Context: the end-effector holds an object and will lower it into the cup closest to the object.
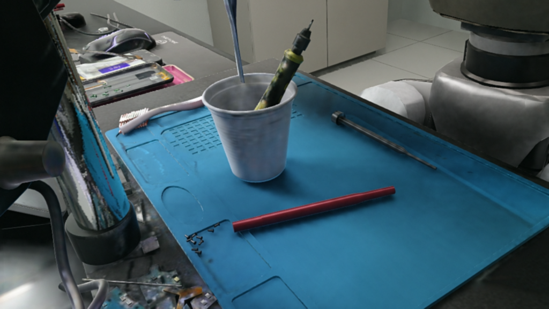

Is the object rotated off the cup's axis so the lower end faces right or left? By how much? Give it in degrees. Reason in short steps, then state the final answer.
Lower end at (241,81)
50 mm back along its center line: (230,6)
If it were straight, that would be at (232,7)
The difference has a component of 2.3 px left
At about 1.58 px/mm, that's 2.3 / 1.58 = 1.5 mm
Its upper end leans asin(1.5 / 50) = 2° that way, so its lower end points right
Answer: Right, 2 degrees
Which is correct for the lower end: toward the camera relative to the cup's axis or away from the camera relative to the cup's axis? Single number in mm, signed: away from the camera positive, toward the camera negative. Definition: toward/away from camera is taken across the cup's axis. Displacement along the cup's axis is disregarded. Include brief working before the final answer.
Lower end at (241,81), cup at (249,90)
Gap along the axis ≈ 12.2 mm
Pushed straight in, it lands at (243,97)
Its miss has a component of 6.6 px toward the camera
Scale that way ≈ 0.56 px/mm
Offset = 6.6 / 0.56 = 11.8 mm
Answer: -11.8
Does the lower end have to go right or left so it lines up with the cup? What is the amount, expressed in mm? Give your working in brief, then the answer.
Lower end at (241,81), cup at (249,90)
Gap along the axis ≈ 12.2 mm
Pushed straight in, it lands at (243,97)
Its miss has a component of 6.8 px left
Scale that way ≈ 1.4 px/mm
Offset = 6.8 / 1.4 = 4.9 mm
Answer: Right, 4.9 mm
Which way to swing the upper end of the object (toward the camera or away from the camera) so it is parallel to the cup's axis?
Toward
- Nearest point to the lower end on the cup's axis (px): (248,74)
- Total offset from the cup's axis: 12.7 mm
